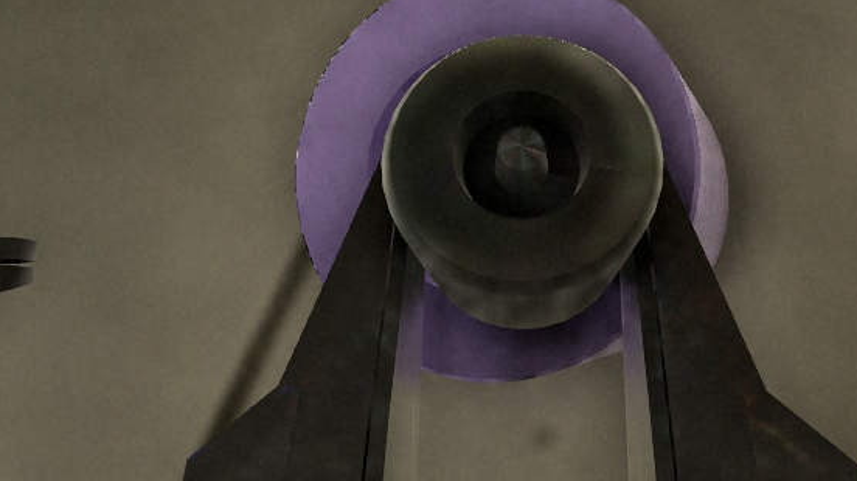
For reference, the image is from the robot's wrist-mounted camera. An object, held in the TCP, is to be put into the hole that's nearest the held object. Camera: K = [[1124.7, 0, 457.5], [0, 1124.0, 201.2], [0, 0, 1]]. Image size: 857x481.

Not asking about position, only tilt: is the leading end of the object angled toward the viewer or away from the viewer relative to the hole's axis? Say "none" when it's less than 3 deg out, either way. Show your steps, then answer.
Leading end at (522, 233)
20 mm back along its center line: (521, 147)
If it were straight, that would be at (452, 220)
The difference has a component of 41.2 px toward the viewer
At about 13.53 px/mm, that's 41.2 / 13.53 = 3.0 mm
Its back end leans asin(3.0 / 20) = 9° that way, so its leading end points away from the viewer
=> away

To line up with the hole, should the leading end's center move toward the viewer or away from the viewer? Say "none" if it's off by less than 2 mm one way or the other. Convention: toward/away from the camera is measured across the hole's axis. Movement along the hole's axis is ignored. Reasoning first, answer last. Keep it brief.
Leading end at (522, 233), hole at (484, 170)
Gap along the axis ≈ 3.1 mm
Pushed straight in, it lands at (530, 234)
Its miss has a component of 61.9 px toward the viewer
Scale that way ≈ 10.6 px/mm
Offset = 61.9 / 10.6 = 5.8 mm
=> away

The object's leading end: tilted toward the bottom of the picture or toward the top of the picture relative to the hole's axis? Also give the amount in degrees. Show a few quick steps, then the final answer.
Leading end at (522, 233)
20 mm back along its center line: (521, 147)
If it were straight, that would be at (452, 220)
The difference has a component of 88.9 px toward the top of the picture
At about 14.13 px/mm, that's 88.9 / 14.13 = 6.3 mm
Its back end leans asin(6.3 / 20) = 18° that way, so its leading end points toward the bottom of the picture
=> 18 deg down

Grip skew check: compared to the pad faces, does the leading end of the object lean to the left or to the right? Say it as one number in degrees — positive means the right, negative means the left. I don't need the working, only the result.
0

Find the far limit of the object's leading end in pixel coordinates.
(427, 201)

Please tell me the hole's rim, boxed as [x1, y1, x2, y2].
[366, 45, 610, 297]

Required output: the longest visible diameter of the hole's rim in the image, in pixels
253

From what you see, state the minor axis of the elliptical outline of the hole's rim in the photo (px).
240

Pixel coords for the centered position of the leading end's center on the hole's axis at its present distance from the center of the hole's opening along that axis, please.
(475, 166)
